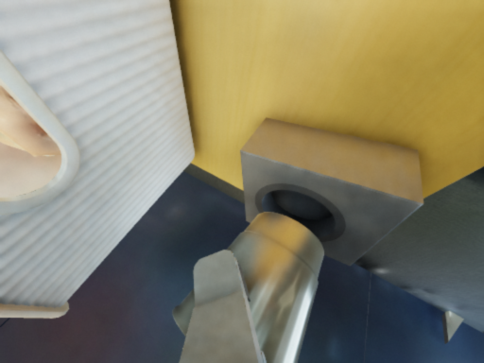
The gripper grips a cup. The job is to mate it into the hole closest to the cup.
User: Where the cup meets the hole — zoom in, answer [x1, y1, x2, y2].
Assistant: [180, 150, 360, 330]
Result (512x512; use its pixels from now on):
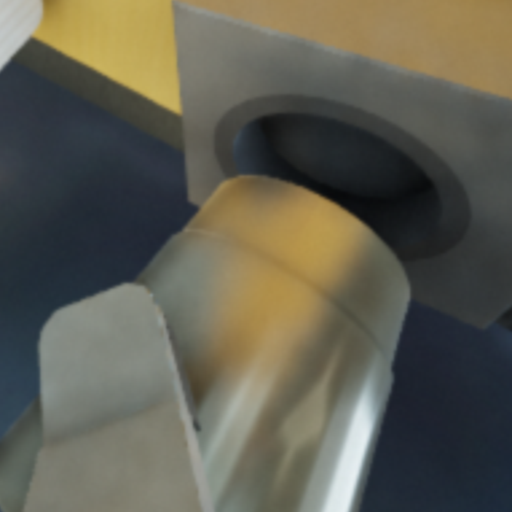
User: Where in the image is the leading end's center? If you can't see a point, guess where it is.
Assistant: (307, 240)
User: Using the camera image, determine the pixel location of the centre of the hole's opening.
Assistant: (328, 186)
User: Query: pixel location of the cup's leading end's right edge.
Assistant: (407, 297)
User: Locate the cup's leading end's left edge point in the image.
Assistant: (220, 191)
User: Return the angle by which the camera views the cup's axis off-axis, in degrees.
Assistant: 66°
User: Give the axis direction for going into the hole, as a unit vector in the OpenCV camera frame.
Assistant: [0.46, -0.69, 0.56]
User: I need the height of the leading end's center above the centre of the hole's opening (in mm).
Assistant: 16.2 mm
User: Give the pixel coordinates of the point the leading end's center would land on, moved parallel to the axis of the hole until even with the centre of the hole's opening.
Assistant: (328, 185)
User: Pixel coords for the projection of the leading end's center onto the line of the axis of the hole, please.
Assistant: (307, 240)
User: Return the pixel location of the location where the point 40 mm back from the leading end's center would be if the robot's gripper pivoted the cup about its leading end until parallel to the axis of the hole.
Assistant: (239, 417)
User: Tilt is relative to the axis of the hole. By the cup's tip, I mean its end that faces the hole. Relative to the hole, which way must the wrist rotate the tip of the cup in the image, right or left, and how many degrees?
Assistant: Left, 6 degrees
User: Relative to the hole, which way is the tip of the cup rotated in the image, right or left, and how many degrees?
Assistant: Right, 6 degrees
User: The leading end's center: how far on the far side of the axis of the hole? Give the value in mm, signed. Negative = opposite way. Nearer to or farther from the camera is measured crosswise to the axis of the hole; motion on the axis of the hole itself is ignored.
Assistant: -0.1
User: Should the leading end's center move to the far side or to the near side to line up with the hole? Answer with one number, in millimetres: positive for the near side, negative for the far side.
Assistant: -0.1
